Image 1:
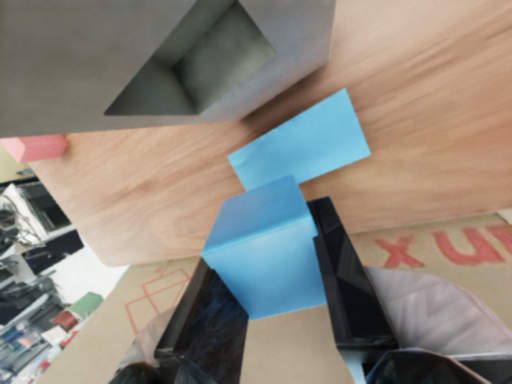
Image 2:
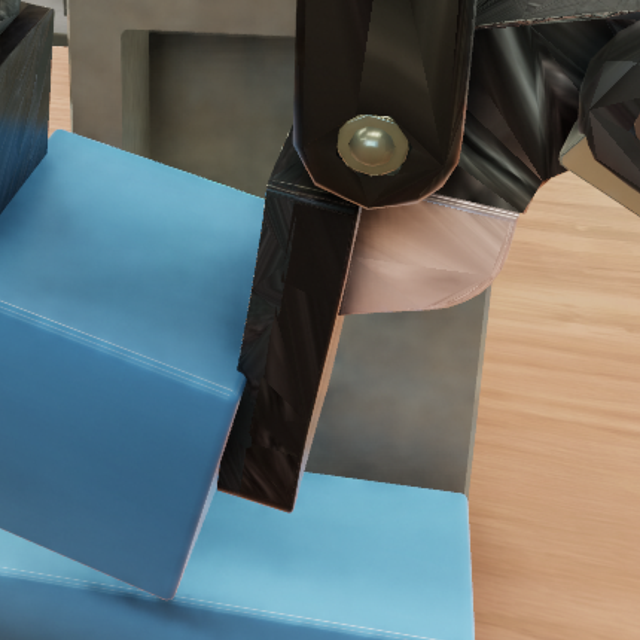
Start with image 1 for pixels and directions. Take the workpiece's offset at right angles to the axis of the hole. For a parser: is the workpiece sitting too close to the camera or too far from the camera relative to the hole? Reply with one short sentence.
It is too far from the camera.
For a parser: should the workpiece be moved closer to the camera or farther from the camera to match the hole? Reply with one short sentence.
It should be moved closer to the camera.
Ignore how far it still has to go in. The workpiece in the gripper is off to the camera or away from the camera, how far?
Away from the camera, 2.3 mm.
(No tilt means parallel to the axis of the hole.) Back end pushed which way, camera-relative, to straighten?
Toward the camera.
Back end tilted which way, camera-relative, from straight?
Away from the camera.
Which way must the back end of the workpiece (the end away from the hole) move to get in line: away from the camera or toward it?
Toward it
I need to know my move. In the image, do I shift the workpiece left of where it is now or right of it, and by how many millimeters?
Right of it, 4.1 mm
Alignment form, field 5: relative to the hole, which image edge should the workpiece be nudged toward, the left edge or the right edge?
Right edge
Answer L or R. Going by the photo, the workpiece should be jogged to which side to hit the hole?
R
